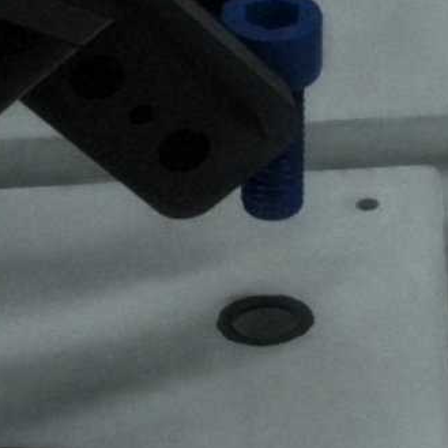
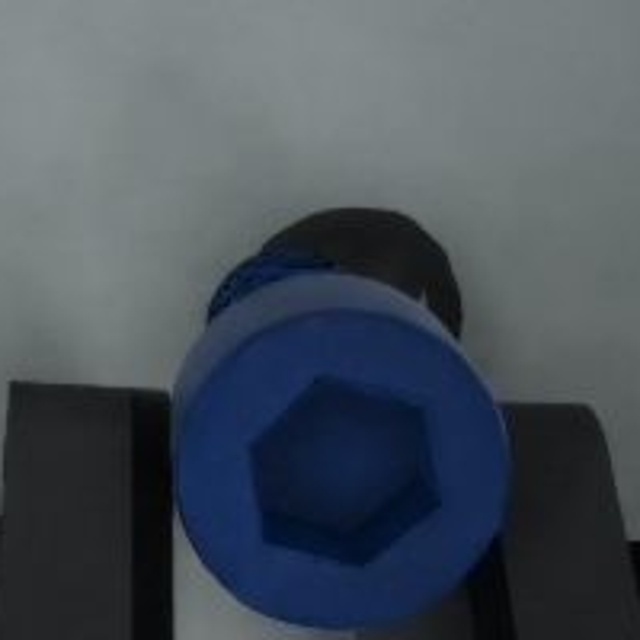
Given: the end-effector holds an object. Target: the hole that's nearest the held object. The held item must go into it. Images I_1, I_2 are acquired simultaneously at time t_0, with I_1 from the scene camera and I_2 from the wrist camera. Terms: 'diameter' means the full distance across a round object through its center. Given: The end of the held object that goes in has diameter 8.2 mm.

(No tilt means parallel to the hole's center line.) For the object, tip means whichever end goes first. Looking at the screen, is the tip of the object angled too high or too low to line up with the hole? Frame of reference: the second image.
Too low
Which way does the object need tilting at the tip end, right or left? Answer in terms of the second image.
Right
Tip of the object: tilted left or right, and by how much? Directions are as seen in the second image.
Left by 5°
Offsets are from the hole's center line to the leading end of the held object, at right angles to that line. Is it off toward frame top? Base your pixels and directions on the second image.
Yes
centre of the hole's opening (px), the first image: (265,319)
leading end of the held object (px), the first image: (272,203)
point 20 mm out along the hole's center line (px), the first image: (253,187)
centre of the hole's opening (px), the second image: (350,316)
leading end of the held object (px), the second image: (286,326)
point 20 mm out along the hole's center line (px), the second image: (348,410)
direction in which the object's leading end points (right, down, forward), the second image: [0.05, -0.19, 0.98]
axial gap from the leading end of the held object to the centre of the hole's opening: 15.3 mm
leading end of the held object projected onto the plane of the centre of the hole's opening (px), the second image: (294,264)
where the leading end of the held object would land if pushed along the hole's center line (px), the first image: (280,303)
